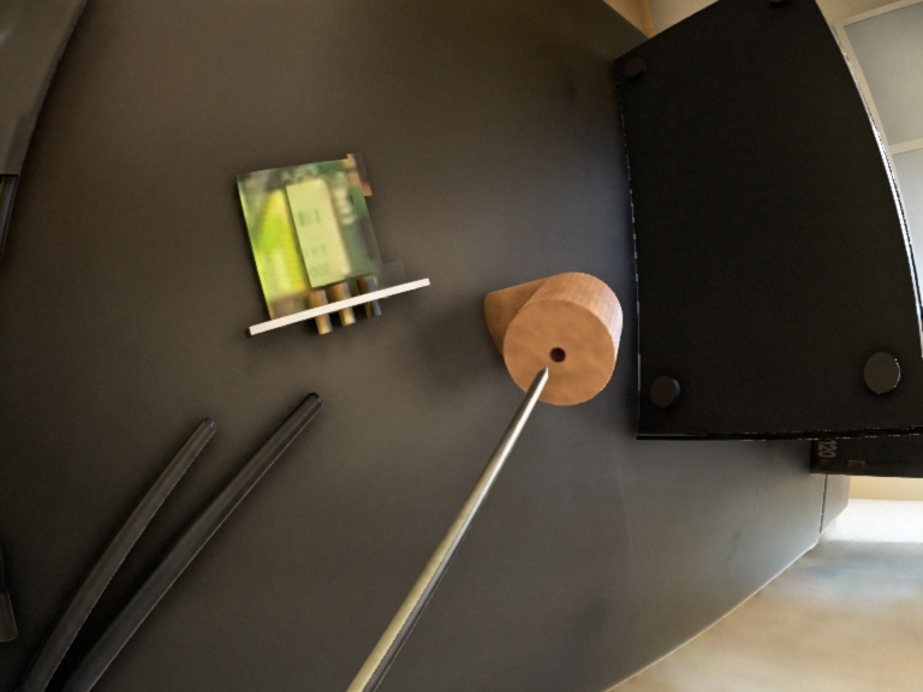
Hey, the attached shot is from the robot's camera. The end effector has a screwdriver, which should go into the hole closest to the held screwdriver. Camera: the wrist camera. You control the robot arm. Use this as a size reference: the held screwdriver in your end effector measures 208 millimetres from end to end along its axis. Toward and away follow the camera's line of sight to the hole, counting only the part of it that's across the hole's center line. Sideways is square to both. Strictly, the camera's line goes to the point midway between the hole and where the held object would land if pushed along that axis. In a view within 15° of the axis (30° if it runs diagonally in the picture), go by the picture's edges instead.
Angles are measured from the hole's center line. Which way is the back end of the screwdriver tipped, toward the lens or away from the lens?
Away from the lens
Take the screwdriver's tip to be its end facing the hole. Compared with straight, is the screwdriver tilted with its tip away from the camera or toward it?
It's tilted with its tip toward the camera.
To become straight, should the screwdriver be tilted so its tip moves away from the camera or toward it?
It should be tilted so its tip moves away from the camera.
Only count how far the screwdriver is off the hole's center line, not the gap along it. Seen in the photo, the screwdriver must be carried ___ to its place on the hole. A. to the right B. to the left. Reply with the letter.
A
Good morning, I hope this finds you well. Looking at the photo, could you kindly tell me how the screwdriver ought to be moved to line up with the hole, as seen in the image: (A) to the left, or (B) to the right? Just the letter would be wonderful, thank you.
B
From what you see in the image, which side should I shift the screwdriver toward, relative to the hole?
The right
